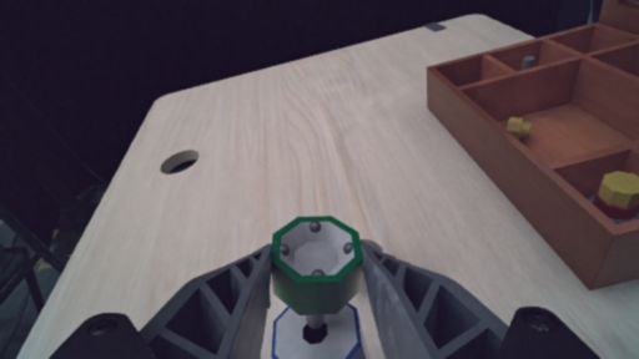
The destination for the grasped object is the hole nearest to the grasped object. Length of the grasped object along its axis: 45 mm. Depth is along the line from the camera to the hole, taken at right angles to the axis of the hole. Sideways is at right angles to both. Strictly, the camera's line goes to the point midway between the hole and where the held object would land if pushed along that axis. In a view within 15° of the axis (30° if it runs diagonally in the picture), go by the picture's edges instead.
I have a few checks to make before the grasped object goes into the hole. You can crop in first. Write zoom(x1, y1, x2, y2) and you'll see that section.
zoom(230, 229, 360, 359)
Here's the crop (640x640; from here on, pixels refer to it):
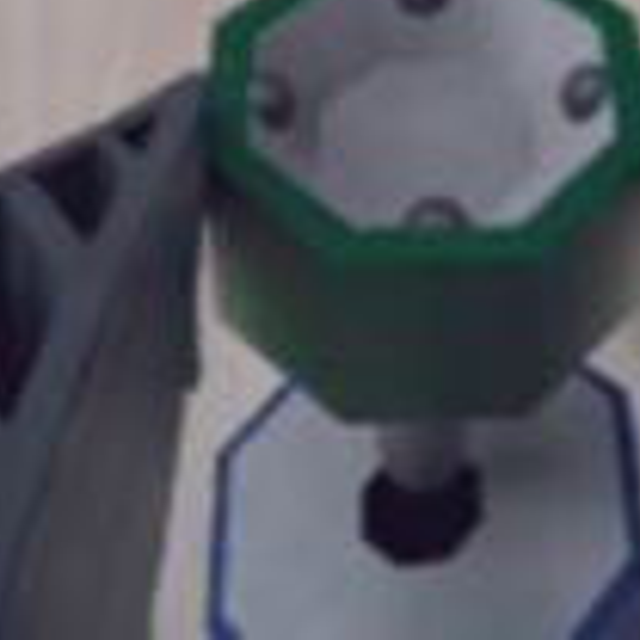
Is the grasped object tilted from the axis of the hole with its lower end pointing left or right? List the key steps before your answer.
Lower end at [421, 462]
30 mm back along its center line: [426, 224]
If it were straight, that would be at [332, 248]
The difference has a component of 96.0 px right
At about 13.9 px/mm, that's 96.0 / 13.9 = 6.9 mm
Its top leans asin(6.9 / 30) = 13° that way, so its lower end points left
So: left
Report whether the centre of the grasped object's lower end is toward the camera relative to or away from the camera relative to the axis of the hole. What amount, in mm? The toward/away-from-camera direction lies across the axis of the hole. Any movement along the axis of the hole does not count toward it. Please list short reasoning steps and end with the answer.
Lower end at [421, 462], hole at [422, 504]
Gap along the axis ≈ 1.3 mm
Pushed straight in, it lands at [424, 470]
Its miss has a component of 28.8 px away from the camera
Scale that way ≈ 11.06 px/mm
Offset = 28.8 / 11.06 = 2.6 mm
So: 2.6 mm away
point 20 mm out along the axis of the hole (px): [364, 369]
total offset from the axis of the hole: 2.9 mm
